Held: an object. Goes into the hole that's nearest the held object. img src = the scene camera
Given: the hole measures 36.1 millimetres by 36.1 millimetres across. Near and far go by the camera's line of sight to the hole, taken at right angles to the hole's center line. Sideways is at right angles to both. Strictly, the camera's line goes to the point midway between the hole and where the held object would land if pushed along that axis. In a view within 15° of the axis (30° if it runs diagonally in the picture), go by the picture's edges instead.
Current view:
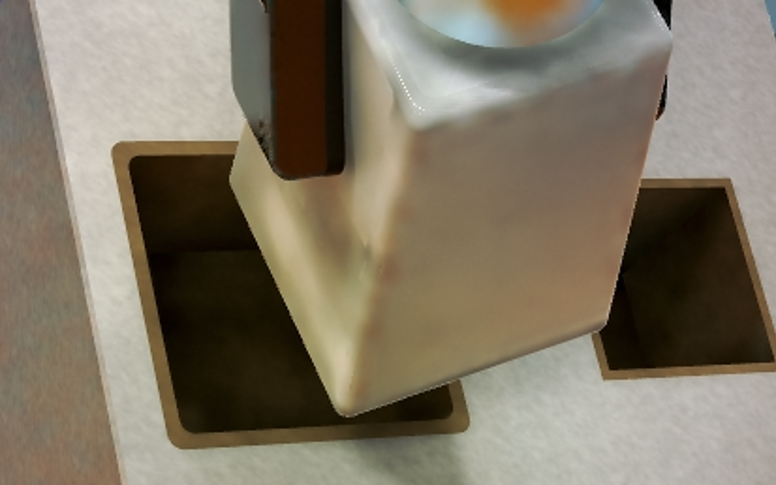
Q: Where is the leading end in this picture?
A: x=415, y=253
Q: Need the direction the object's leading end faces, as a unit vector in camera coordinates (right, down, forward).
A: [-0.08, 0.45, 0.89]
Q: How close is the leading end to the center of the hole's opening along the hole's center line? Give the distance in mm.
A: 10.5 mm
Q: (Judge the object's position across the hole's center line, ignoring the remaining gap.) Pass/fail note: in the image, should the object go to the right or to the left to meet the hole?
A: To the left
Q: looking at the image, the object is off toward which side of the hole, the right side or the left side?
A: the right side
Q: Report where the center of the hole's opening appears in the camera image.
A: x=292, y=287
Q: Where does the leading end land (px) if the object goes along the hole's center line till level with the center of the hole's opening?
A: x=379, y=290
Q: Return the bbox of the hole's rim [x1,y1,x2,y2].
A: [126, 153, 456, 434]
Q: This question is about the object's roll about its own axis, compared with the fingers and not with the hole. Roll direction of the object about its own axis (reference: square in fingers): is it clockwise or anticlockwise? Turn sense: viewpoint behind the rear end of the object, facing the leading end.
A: anticlockwise
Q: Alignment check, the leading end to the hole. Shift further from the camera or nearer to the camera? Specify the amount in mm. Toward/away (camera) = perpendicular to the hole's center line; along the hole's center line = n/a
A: nearer, 8.6 mm
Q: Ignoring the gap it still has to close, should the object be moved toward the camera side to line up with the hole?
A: Yes
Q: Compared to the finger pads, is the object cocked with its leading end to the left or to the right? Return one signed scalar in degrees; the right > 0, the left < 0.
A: 0.3
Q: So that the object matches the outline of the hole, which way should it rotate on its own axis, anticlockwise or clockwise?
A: clockwise
